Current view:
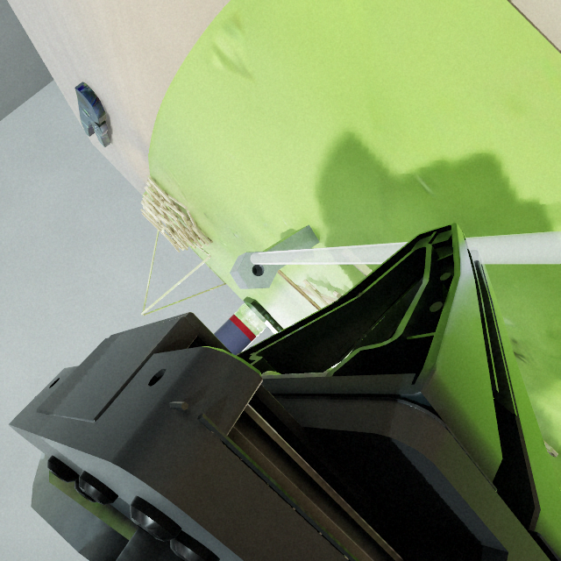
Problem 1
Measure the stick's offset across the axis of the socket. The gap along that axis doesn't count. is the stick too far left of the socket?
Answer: yes
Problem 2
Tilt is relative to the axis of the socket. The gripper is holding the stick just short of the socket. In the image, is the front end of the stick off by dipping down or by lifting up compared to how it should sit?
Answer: up
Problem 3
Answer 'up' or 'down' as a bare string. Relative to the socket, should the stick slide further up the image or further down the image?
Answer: down
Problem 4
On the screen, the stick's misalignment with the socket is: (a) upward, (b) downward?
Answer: (a) upward
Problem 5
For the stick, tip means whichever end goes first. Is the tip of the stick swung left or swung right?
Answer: It's swung left.
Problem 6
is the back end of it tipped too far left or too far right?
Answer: right
